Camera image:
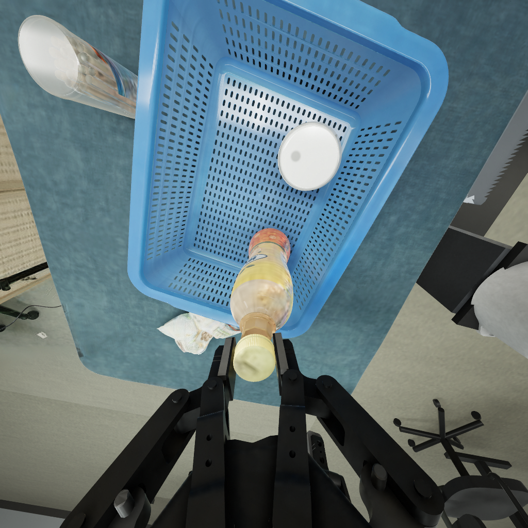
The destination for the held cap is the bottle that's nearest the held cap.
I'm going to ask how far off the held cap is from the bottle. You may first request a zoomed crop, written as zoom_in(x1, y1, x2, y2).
zoom_in(200, 290, 300, 390)
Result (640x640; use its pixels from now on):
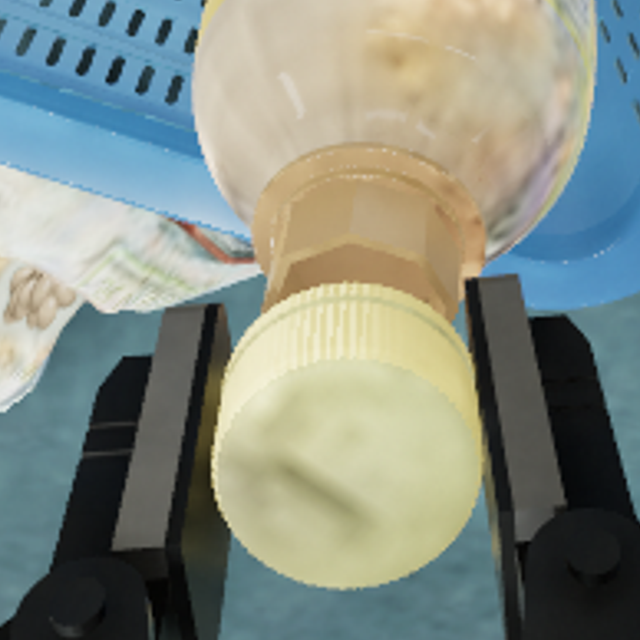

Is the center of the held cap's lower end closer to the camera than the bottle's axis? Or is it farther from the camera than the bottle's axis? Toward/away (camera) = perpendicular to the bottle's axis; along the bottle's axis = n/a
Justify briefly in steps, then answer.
Leading end at (350, 398), bottle at (358, 310)
Gap along the axis ≈ 12.0 mm
Pushed straight on, it lands at (360, 321)
Its miss has a component of 10.3 px farther from the camera
Scale that way ≈ 5.88 px/mm
Offset = 10.3 / 5.88 = 1.8 mm
Answer: Farther

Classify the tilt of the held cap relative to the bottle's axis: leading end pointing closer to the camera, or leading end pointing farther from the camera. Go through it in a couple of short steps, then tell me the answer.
Leading end at (350, 398)
10 mm back along its center line: (350, 453)
If it were straight, that would be at (341, 470)
The difference has a component of 15.4 px closer to the camera
At about 6.24 px/mm, that's 15.4 / 6.24 = 2.5 mm
Its tail end leans asin(2.5 / 10) = 14° that way, so its leading end points farther from the camera
Answer: Farther

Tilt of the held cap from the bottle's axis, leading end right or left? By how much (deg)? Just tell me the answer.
Left, 4°
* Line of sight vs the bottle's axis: 45°
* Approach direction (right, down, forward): [0.06, -0.43, 0.90]
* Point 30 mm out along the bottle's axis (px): (330, 523)
